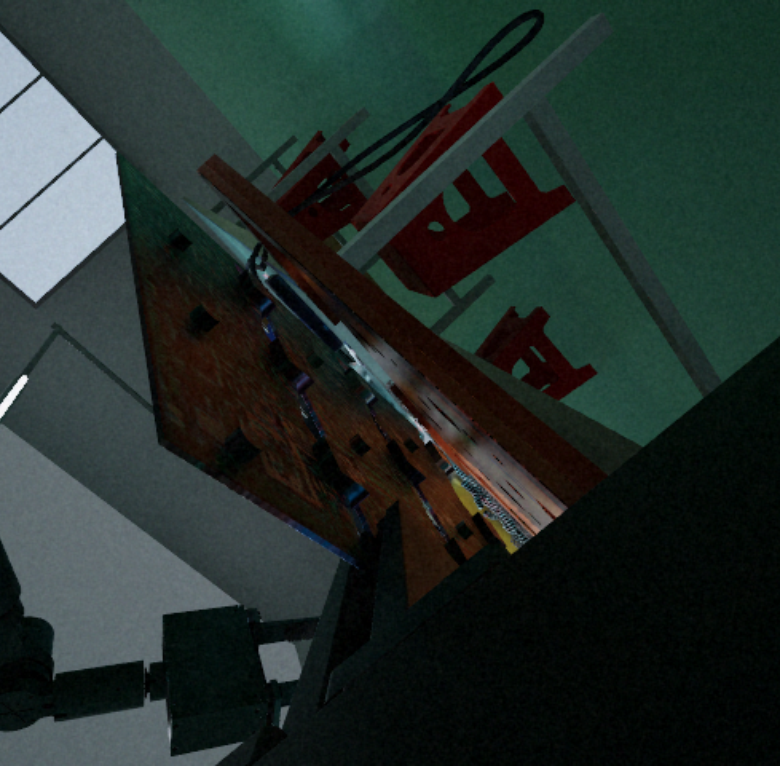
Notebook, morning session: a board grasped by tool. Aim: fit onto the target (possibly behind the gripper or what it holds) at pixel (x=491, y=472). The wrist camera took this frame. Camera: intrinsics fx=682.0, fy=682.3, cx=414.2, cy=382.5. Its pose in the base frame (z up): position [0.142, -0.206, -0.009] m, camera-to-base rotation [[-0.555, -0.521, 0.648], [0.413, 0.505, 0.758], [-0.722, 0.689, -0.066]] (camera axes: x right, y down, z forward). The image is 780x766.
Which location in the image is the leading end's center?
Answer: (390, 448)
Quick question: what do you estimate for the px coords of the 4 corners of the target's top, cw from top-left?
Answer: (227, 191), (608, 528), (720, 716), (456, 455)
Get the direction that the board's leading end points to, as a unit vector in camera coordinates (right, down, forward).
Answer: [0.75, -0.66, -0.08]
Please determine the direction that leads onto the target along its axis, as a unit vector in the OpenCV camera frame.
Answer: [0.72, -0.69, 0.07]
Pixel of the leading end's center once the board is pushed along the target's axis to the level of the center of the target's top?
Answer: (432, 408)
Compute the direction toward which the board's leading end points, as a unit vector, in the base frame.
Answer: [-0.13, -0.08, -0.99]
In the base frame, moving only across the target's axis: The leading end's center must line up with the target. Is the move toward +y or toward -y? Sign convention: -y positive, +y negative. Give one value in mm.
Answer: -26
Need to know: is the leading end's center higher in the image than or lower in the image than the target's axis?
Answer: higher
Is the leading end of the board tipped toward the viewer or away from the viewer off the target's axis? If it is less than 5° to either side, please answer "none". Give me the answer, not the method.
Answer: toward
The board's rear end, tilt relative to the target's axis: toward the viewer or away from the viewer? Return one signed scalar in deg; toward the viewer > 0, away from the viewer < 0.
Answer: -8
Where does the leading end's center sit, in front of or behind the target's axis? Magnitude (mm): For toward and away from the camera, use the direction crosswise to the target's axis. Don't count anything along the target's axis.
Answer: Hard to tell from this view: probably between 28 mm in front and 1 mm in front. I'd look again from closer, or from another side.
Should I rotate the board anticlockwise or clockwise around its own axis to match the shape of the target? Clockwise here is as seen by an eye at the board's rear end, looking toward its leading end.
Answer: clockwise
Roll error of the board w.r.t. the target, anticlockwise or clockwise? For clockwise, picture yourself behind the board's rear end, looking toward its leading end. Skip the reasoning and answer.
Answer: anticlockwise
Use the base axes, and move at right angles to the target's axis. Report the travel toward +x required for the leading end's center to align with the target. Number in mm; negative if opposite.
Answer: -17
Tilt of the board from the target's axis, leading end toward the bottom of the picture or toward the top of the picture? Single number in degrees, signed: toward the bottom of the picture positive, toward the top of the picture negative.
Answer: +3
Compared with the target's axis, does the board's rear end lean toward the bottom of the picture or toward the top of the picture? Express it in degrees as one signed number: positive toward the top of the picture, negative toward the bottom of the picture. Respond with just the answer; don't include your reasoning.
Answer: +3
